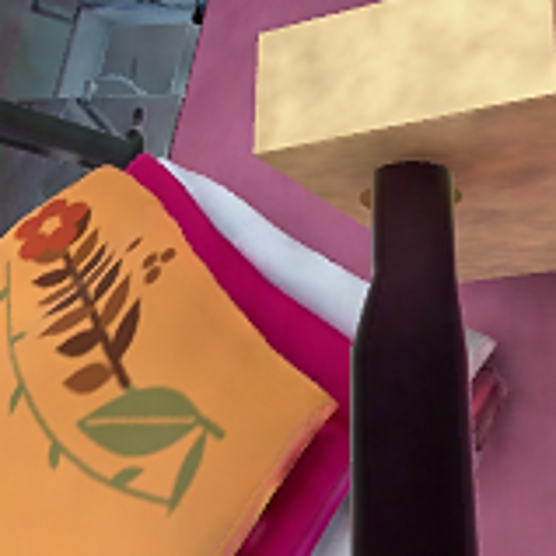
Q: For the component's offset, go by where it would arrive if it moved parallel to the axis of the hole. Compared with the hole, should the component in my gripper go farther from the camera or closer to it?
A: It should go farther from the camera.
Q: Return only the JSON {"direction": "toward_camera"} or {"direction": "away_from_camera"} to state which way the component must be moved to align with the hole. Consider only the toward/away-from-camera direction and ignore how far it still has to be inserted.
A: {"direction": "away_from_camera"}
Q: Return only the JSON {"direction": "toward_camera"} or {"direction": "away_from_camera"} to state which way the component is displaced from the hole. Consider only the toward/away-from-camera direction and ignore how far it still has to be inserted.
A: {"direction": "toward_camera"}
